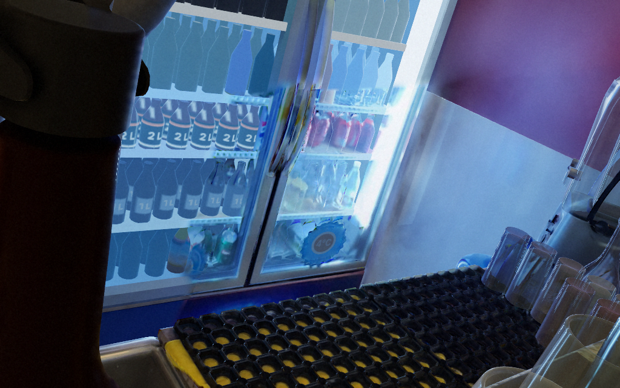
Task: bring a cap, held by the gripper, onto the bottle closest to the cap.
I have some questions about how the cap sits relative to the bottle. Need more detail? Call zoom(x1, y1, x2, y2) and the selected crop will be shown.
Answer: zoom(0, 0, 220, 220)
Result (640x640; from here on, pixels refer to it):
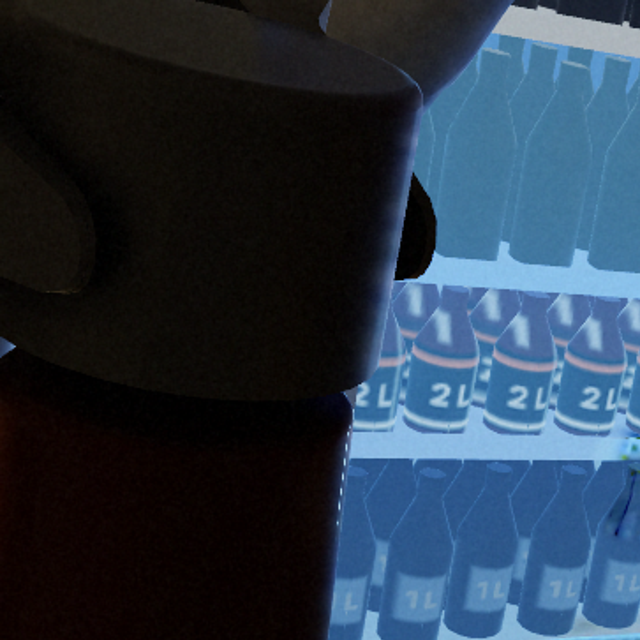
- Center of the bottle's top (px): (181,383)
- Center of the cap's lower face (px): (186,327)
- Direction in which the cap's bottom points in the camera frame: [-0.28, 0.89, 0.37]
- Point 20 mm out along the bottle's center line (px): (204,149)
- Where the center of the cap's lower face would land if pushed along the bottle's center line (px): (181,380)
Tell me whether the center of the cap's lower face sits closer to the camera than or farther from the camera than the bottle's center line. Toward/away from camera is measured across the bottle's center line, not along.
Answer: Farther
